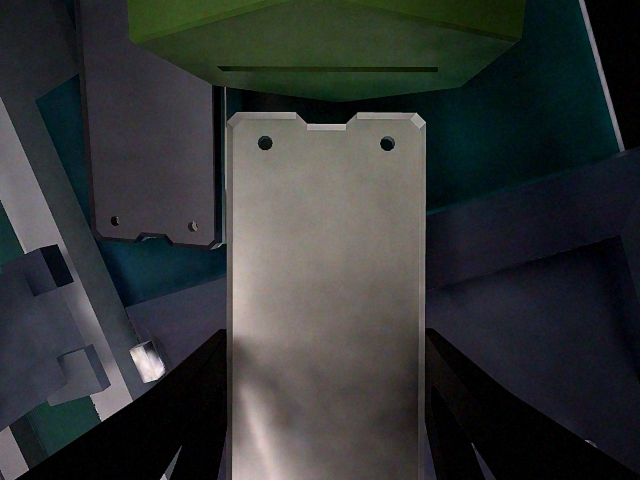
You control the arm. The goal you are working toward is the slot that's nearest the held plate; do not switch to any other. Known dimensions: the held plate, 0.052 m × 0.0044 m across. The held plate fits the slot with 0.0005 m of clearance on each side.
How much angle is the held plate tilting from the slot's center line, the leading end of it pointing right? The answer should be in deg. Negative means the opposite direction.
-1
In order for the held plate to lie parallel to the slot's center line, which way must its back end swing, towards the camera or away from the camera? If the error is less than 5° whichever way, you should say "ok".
away
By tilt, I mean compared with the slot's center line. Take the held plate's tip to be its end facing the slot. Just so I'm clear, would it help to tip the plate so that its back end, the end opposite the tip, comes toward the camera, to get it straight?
No
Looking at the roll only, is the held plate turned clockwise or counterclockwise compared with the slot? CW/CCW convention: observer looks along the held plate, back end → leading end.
clockwise
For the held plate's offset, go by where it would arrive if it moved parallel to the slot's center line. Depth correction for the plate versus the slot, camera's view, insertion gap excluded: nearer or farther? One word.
nearer
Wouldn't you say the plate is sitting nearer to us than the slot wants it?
No
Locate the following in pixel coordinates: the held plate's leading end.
[326, 113]
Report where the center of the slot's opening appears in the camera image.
[326, 69]
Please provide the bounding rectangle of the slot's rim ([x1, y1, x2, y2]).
[215, 66, 441, 72]
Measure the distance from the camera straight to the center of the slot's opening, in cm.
10.3 cm
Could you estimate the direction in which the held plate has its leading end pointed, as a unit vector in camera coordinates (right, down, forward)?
[0.00, -1.00, -0.01]
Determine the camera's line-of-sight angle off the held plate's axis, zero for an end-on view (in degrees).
73
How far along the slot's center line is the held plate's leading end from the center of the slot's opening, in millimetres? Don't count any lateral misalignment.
9.3 mm
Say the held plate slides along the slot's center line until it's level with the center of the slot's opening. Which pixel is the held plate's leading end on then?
[327, 76]
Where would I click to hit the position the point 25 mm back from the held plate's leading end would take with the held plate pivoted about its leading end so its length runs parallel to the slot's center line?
[323, 208]
